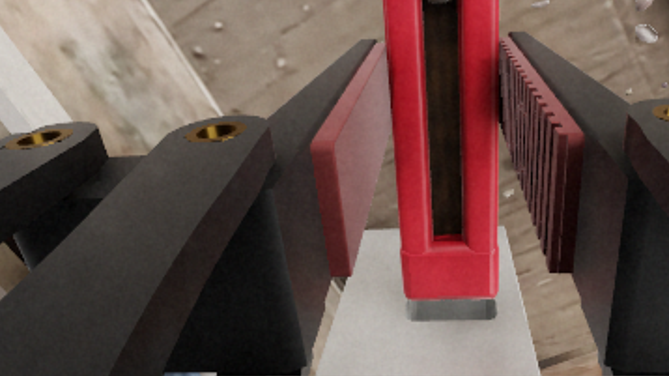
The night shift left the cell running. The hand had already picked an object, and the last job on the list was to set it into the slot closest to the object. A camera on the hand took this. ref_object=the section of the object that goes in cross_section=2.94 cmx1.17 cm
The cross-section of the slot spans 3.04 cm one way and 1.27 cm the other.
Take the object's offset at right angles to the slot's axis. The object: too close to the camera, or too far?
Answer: Too close
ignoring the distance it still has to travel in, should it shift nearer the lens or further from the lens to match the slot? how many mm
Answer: further from the lens, 6.3 mm
